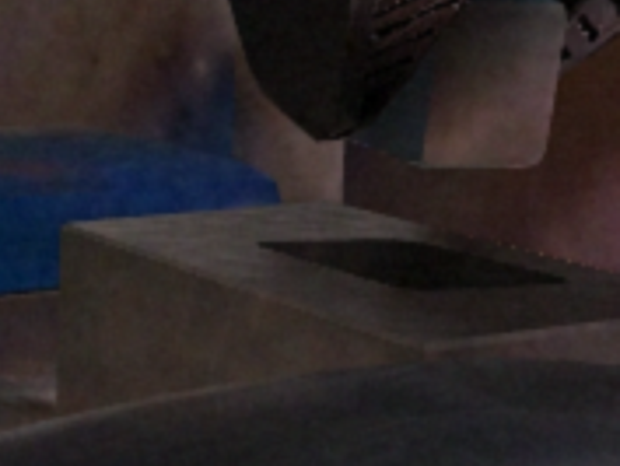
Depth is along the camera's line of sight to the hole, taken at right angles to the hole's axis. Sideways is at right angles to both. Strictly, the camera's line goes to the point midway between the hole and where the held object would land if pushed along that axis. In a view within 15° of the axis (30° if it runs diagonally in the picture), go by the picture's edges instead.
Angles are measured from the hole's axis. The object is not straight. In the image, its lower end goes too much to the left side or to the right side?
left
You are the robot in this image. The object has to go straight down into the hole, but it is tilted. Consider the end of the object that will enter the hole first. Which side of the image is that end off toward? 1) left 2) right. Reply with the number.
1
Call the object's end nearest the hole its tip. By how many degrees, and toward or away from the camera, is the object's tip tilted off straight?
4 degrees, away from the camera.
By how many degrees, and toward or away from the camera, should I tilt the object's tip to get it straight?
4 degrees, toward the camera.
